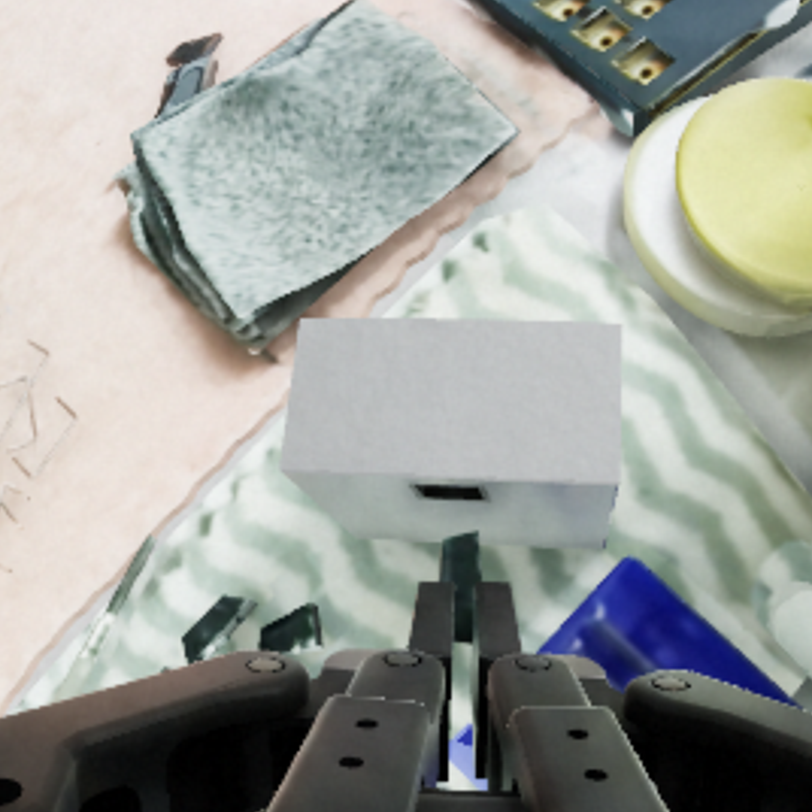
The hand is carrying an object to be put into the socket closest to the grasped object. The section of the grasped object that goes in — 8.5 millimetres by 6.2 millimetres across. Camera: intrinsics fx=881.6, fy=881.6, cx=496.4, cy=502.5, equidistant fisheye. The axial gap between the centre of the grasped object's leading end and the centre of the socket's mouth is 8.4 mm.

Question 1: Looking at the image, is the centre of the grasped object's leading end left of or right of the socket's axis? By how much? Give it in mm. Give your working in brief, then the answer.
Leading end at [465, 535], socket at [450, 492]
Gap along the axis ≈ 8.4 mm
Pushed straight in, it lands at [468, 493]
Its miss has a component of 18.4 px right
Scale that way ≈ 5.15 px/mm
Offset = 18.4 / 5.15 = 3.6 mm
So: 3.6 mm right
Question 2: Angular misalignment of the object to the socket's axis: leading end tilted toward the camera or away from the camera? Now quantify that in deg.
14° away
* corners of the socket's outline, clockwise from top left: [414, 484], [479, 487], [484, 500], [422, 497]
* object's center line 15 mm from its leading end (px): [459, 608]
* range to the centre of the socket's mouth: 17.2 cm
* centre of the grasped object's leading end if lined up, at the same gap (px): [447, 535]
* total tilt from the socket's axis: 14°
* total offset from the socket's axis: 3.6 mm
